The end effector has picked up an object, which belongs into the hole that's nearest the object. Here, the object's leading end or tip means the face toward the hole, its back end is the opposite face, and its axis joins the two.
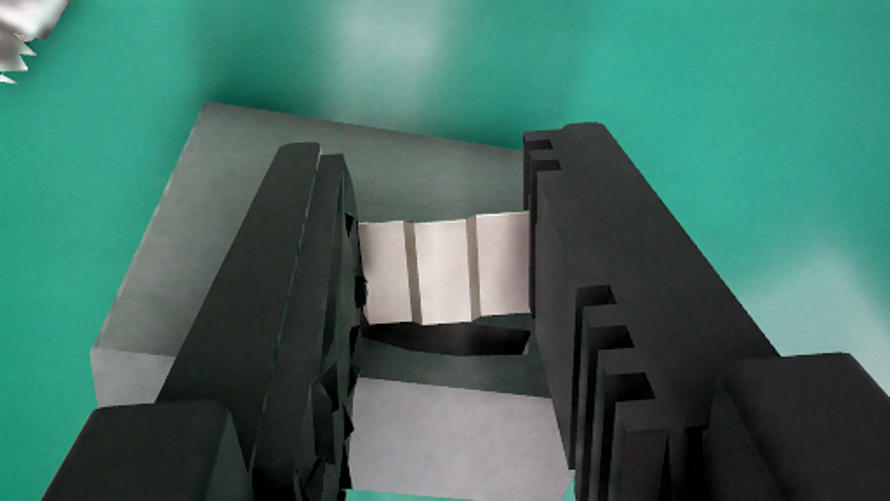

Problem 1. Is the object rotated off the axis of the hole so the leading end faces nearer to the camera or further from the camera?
nearer

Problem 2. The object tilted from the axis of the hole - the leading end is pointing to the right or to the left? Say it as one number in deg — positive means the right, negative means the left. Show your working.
Leading end at (454, 314)
10 mm back along its center line: (447, 217)
If it were straight, that would be at (477, 233)
The difference has a component of 33.1 px to the left
At about 11.25 px/mm, that's 33.1 / 11.25 = 2.9 mm
Its back end leans asin(2.9 / 10) = 17° that way, so its leading end points to the right
Answer: 17

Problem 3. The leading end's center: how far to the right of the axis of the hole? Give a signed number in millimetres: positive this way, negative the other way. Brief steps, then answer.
Leading end at (454, 314), hole at (441, 336)
Gap along the axis ≈ 3.5 mm
Pushed straight in, it lands at (447, 339)
Its miss has a component of 6.5 px to the right
Scale that way ≈ 10.15 px/mm
Offset = 6.5 / 10.15 = 0.6 mm
Answer: 0.6
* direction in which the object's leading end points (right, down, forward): [0.06, 0.91, 0.40]
